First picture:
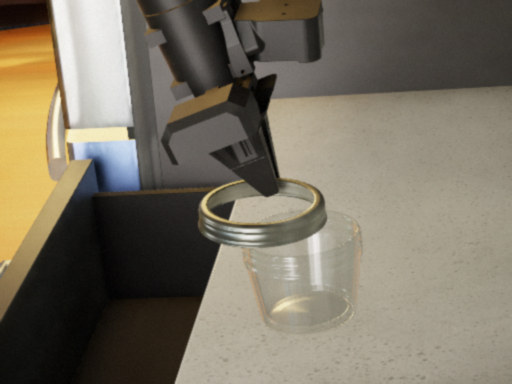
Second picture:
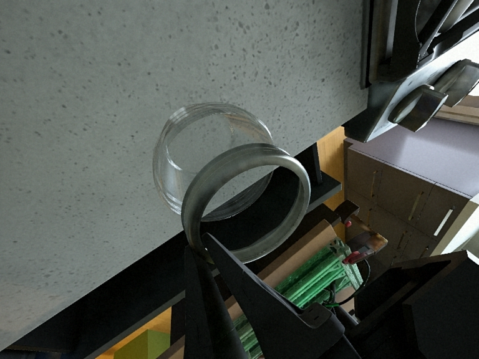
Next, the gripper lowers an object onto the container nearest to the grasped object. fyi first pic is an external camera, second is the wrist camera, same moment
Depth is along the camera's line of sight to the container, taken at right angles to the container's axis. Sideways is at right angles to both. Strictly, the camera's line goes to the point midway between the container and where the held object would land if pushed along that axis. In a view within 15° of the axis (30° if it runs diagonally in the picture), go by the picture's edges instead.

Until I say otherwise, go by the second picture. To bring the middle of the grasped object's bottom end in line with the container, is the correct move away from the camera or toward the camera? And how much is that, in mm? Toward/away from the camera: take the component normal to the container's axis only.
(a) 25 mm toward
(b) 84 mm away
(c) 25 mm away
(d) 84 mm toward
a
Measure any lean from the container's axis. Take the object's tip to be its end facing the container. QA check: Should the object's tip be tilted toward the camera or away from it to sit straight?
The tip should be tilted 2° toward the camera.
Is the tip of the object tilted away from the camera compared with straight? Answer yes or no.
yes
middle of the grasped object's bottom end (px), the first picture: (262, 221)
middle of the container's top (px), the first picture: (300, 232)
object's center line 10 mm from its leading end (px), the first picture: (261, 207)
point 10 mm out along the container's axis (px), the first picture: (299, 219)
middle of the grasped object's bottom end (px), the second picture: (247, 204)
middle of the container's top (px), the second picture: (223, 174)
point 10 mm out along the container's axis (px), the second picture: (228, 182)
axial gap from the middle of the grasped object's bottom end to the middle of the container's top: 11 mm
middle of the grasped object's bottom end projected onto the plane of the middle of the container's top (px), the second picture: (240, 196)
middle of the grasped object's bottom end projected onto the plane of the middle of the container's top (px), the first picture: (264, 235)
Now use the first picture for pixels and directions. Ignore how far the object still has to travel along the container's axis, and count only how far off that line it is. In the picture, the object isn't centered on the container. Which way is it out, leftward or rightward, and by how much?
Leftward, 25 mm
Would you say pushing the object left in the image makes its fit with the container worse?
Yes
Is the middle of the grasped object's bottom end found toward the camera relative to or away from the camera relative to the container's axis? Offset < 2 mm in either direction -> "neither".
neither
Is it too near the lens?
No
